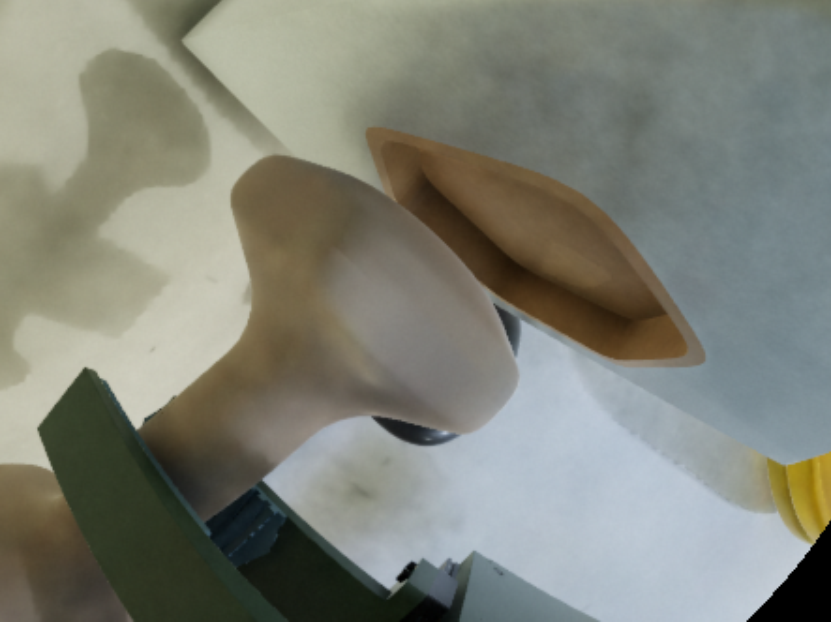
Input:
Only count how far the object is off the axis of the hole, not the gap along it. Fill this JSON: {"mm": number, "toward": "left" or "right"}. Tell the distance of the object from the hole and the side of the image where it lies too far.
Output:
{"mm": 20.9, "toward": "left"}
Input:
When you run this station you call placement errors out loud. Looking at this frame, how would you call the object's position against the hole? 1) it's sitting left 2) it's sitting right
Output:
1
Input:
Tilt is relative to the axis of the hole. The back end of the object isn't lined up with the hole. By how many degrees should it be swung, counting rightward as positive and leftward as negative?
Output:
+5.0°
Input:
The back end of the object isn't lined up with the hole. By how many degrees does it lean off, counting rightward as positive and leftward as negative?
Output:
-5.0°
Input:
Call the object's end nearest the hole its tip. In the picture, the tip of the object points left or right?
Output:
right
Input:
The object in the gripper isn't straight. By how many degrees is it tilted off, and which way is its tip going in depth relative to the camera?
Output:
2.6°, tip away from the camera
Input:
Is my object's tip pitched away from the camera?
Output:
Yes.
